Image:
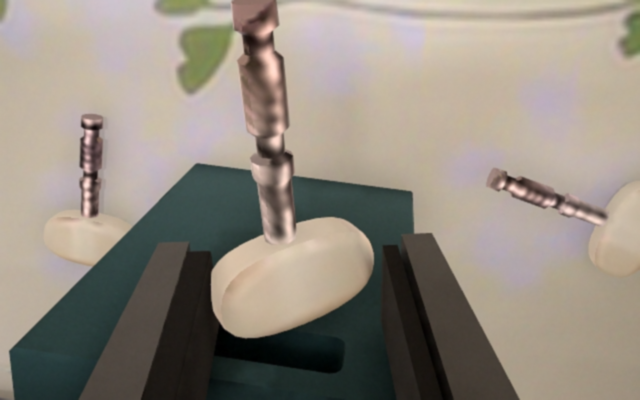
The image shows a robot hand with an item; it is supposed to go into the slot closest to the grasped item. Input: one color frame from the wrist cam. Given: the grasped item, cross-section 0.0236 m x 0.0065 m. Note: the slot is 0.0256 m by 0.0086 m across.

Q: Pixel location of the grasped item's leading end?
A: (299, 314)
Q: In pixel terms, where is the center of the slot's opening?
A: (253, 342)
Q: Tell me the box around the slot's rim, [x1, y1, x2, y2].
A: [154, 312, 347, 375]
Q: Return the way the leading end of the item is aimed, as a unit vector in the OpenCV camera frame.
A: [0.08, 0.87, 0.48]
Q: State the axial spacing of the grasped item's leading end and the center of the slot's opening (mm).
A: 3.2
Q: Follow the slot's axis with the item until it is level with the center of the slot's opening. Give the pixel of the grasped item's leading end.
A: (297, 333)
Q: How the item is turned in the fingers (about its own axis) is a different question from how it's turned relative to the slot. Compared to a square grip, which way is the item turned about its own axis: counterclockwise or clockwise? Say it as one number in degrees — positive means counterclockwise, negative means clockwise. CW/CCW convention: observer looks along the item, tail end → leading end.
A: 27.1
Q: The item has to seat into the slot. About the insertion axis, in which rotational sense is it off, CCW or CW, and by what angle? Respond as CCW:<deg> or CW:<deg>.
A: CCW:36.3
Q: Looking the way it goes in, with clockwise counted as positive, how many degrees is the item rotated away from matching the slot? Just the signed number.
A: -36.3
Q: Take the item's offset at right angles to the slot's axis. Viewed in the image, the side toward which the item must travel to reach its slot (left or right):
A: Left
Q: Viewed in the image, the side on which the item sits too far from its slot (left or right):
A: Right
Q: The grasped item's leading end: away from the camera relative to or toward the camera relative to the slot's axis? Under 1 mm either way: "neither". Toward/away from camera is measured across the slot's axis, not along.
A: away
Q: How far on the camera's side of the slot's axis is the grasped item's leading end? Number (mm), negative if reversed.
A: -2.9
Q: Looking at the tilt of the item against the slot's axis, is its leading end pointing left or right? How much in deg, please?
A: 9.9° right
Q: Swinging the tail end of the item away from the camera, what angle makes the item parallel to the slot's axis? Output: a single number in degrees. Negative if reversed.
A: 6.8
